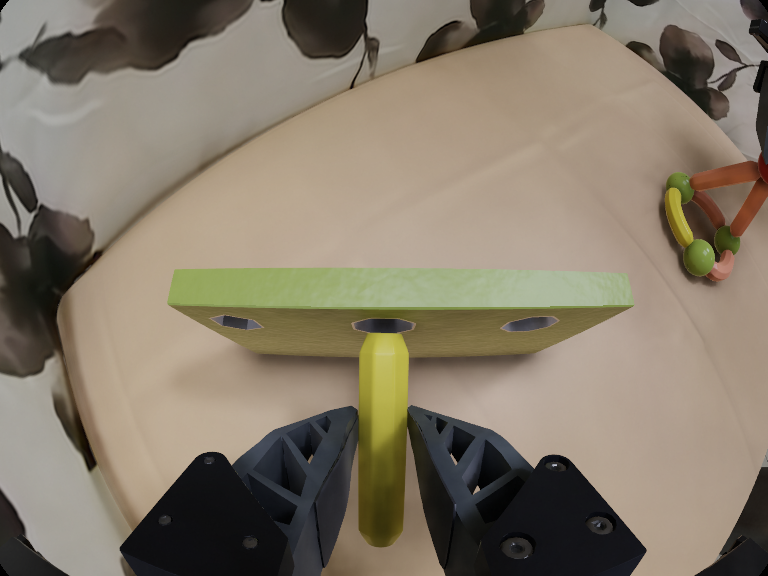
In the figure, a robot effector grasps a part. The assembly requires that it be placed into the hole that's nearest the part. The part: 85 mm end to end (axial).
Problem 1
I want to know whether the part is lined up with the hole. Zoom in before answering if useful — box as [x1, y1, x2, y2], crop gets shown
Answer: [260, 270, 480, 490]
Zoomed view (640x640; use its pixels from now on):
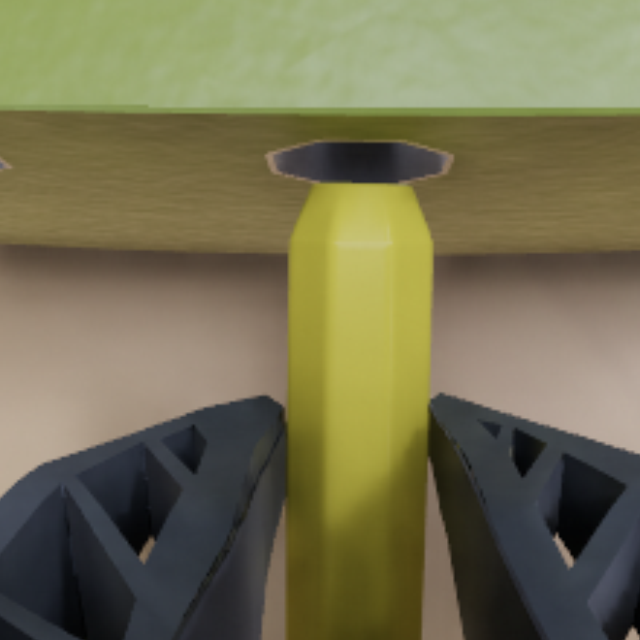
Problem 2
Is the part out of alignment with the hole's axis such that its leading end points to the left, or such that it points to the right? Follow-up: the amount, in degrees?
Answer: right, 1°
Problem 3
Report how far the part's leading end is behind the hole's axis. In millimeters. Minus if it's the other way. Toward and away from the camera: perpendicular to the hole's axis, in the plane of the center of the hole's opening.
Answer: -2.1
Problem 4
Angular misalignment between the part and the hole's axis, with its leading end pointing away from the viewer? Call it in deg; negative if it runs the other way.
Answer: -12
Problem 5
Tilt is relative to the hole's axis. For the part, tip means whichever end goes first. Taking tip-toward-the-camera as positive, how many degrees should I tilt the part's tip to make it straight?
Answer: -12 degrees
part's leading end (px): (362, 183)
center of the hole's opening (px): (359, 164)
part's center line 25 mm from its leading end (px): (358, 383)
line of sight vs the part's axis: 89°
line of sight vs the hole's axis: 76°
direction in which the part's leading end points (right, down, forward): [0.02, -0.99, 0.16]
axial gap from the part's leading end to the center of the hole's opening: 3.0 mm
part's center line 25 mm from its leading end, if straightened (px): (361, 386)
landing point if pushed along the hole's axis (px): (362, 160)
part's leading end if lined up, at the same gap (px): (359, 187)
